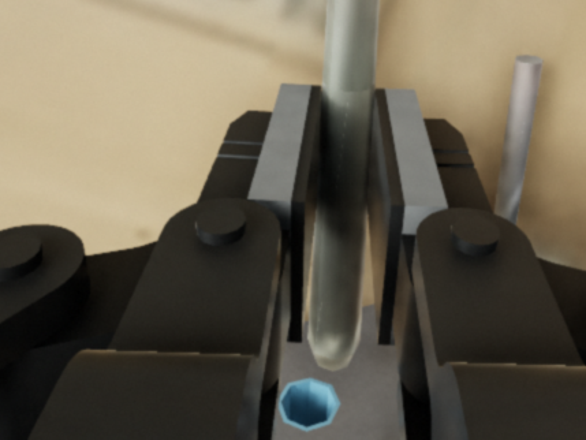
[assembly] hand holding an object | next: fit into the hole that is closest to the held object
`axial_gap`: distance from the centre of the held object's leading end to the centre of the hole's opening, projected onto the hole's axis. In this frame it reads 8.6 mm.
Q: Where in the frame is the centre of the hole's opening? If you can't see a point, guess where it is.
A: (308, 402)
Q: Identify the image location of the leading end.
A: (333, 355)
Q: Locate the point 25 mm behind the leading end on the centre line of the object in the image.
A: (338, 256)
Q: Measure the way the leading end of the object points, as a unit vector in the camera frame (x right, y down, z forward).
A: [-0.06, 0.91, 0.41]
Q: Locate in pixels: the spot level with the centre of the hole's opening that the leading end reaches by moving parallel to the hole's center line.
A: (331, 386)
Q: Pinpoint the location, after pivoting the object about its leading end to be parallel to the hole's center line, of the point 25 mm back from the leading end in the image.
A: (339, 256)
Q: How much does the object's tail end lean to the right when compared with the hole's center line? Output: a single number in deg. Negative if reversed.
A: 0
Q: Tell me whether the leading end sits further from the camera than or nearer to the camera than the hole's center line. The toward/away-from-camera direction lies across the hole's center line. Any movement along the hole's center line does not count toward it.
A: further
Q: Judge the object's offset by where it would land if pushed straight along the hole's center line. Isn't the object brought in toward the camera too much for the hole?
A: No
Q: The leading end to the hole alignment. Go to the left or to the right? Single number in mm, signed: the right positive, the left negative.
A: -4
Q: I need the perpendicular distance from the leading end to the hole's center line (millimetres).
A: 6 mm
